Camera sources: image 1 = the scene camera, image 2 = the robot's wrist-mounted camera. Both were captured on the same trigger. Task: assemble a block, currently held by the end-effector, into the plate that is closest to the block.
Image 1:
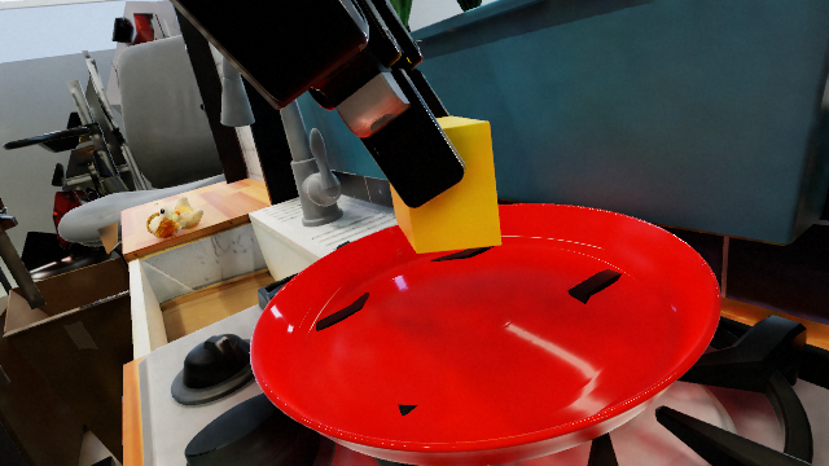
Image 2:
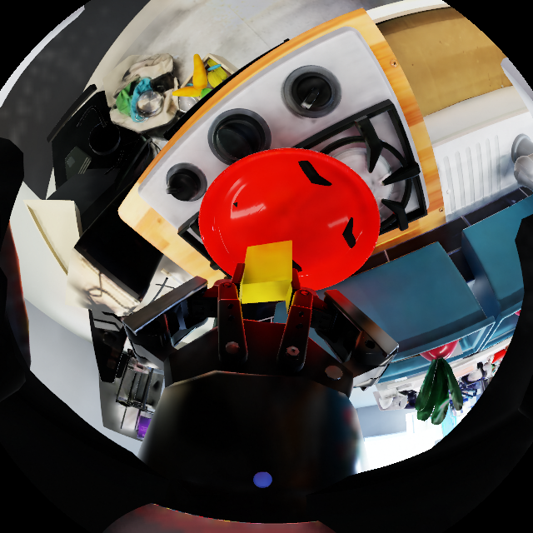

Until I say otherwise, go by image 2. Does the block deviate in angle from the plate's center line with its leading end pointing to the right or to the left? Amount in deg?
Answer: left, 1°

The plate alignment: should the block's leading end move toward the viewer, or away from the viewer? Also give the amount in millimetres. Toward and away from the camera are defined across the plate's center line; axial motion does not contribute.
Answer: away, 4.5 mm

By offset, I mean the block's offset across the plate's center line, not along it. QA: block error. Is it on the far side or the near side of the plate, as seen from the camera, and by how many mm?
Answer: Near side, 4.5 mm
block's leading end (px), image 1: (442, 232)
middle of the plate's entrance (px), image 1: (463, 274)
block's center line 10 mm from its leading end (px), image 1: (439, 207)
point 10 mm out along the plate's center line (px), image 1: (460, 254)
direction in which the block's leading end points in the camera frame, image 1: [0.16, 0.93, 0.33]
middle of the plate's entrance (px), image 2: (289, 239)
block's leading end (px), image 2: (268, 254)
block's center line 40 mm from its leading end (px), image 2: (264, 292)
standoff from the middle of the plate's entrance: 27.9 mm
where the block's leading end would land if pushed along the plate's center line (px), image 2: (270, 234)
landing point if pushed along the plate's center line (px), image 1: (454, 297)

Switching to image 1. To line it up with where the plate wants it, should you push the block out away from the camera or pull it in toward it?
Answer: Push out

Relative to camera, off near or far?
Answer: Near
